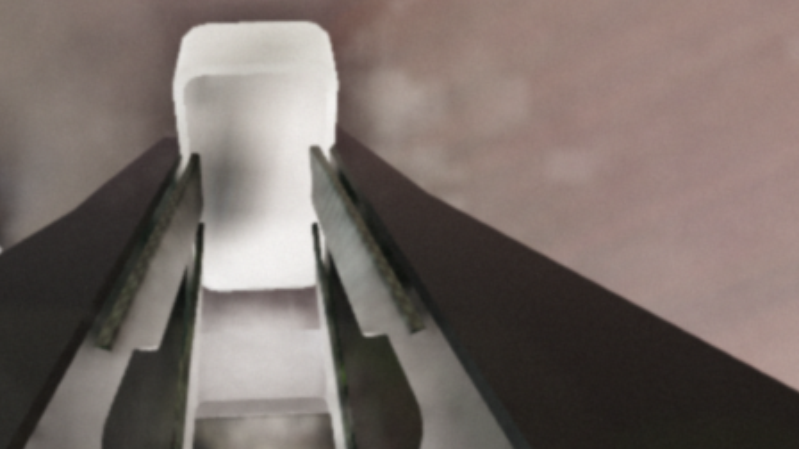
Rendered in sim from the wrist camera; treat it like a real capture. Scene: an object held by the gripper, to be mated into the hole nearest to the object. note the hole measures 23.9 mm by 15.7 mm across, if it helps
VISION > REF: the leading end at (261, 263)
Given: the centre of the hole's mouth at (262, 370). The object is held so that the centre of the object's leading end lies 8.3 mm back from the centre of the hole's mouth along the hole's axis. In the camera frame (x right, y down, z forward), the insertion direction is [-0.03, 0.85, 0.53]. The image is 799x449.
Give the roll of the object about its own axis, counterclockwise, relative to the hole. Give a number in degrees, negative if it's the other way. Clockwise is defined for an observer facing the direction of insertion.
-1

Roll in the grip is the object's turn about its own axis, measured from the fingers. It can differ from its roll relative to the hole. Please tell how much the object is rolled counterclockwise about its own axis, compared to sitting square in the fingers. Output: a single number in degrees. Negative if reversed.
-1

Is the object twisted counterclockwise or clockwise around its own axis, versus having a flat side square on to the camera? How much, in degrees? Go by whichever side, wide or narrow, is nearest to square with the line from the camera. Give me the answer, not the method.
1° clockwise

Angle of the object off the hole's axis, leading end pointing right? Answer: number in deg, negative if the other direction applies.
1

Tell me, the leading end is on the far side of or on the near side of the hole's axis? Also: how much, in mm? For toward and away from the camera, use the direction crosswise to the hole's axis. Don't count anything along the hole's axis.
15.3 mm to the far side

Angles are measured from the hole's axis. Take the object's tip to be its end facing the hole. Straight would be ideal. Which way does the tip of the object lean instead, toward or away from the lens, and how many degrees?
Away from the lens, 4°

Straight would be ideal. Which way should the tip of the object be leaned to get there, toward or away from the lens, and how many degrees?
Toward the lens, 4°

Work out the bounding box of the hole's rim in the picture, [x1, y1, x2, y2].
[181, 329, 344, 418]

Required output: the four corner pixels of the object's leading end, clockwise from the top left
(208, 237), (314, 234), (319, 291), (202, 295)

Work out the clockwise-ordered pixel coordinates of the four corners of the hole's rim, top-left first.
(189, 333), (332, 329), (344, 412), (181, 418)

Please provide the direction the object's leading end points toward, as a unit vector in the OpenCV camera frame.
[-0.01, 0.81, 0.59]

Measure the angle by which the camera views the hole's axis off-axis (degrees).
38

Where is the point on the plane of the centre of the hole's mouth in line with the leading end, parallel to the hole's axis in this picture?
(261, 298)
